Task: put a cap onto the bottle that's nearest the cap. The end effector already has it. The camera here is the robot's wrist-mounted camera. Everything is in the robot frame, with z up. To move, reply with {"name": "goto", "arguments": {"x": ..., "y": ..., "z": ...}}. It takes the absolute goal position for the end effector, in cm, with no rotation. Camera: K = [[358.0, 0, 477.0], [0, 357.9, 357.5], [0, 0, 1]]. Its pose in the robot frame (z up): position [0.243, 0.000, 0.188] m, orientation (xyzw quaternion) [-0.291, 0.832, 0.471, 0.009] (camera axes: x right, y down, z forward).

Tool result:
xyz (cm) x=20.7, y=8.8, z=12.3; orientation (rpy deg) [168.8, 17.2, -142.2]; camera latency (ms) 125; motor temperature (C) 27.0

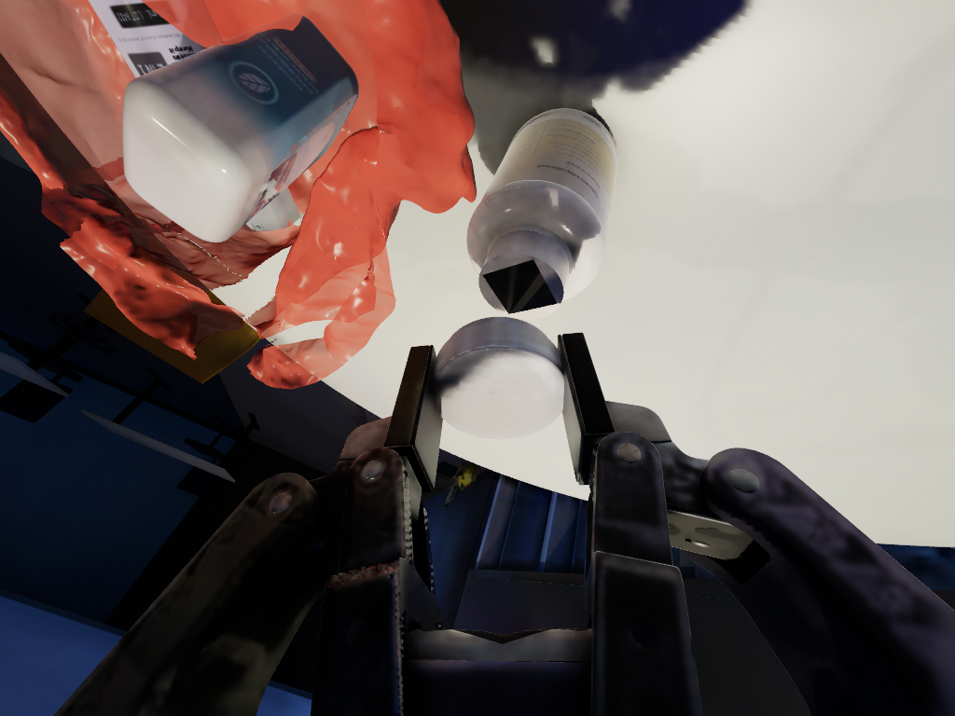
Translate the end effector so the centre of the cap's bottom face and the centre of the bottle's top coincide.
{"name": "goto", "arguments": {"x": 20.9, "y": 8.6, "z": 9.0}}
